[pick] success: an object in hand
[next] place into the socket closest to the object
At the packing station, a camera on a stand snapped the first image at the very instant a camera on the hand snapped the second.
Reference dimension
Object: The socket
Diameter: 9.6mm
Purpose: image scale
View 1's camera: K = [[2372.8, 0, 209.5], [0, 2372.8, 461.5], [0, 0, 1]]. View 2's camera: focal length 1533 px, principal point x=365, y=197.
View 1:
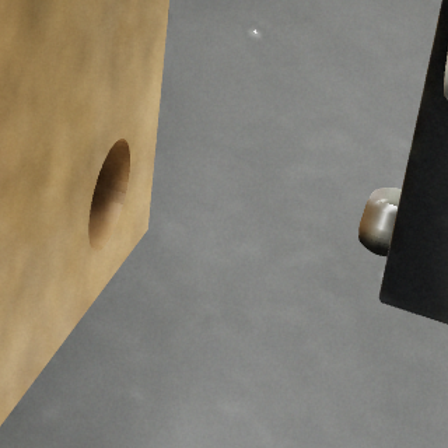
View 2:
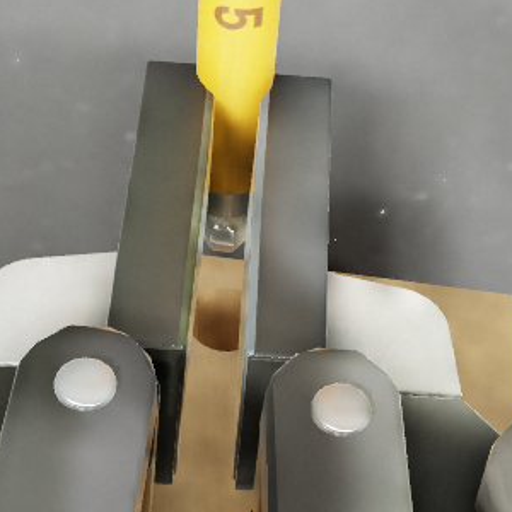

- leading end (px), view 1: x=365, y=214
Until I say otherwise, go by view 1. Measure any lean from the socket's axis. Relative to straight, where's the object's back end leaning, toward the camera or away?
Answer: It's leaning away from the camera.
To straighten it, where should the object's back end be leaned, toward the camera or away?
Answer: It should be leaned toward the camera.
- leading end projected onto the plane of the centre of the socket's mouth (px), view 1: x=114, y=151
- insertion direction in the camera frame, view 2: [-0.10, 0.62, 0.77]
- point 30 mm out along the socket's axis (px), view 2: x=234, y=163
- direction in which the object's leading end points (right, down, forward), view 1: [-0.93, -0.31, 0.17]
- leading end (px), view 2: x=224, y=239
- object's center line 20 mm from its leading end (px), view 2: x=232, y=111
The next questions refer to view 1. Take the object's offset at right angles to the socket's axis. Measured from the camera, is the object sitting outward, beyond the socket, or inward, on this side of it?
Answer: Inward
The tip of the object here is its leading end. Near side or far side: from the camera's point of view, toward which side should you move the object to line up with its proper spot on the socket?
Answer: Far side
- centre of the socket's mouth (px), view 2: x=226, y=319
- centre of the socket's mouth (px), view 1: x=109, y=195
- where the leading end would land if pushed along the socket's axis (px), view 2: x=219, y=345
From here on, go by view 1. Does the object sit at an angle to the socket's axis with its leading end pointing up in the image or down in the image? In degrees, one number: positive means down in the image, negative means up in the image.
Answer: -3
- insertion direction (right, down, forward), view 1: [-0.94, -0.26, 0.21]
